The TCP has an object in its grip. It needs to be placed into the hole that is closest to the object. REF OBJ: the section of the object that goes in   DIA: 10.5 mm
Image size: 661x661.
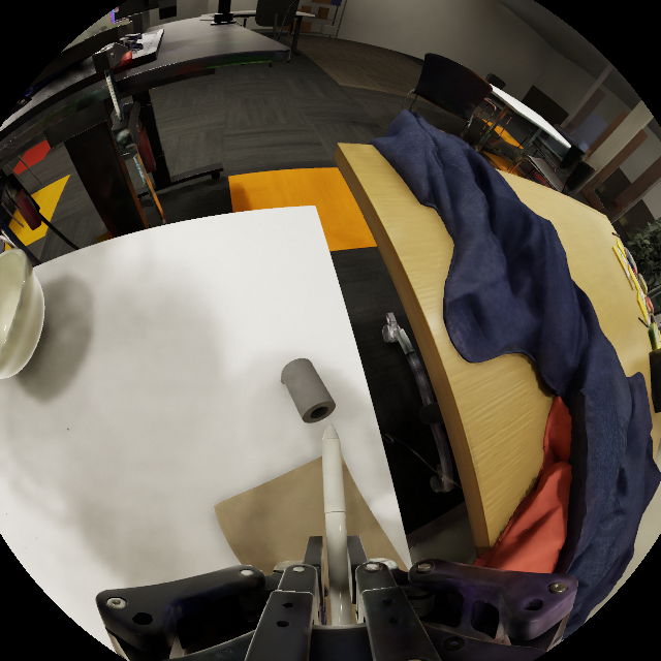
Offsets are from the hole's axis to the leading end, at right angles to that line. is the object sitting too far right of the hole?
yes
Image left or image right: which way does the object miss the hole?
Image right
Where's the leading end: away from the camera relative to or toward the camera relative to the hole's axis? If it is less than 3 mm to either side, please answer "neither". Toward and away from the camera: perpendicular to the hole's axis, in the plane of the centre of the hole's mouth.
neither
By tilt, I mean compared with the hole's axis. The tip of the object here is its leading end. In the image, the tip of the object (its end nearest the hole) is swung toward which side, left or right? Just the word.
right
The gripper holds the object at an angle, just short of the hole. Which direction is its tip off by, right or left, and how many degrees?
Right, 23.1 degrees
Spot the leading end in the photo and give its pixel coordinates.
(329, 424)
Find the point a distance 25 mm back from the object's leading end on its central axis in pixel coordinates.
(332, 464)
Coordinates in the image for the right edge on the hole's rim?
(328, 407)
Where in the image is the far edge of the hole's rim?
(321, 416)
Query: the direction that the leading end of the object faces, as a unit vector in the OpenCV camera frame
[-0.05, -0.71, 0.71]
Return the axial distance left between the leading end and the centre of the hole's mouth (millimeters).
9.7
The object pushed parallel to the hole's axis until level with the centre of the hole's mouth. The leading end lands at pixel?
(322, 411)
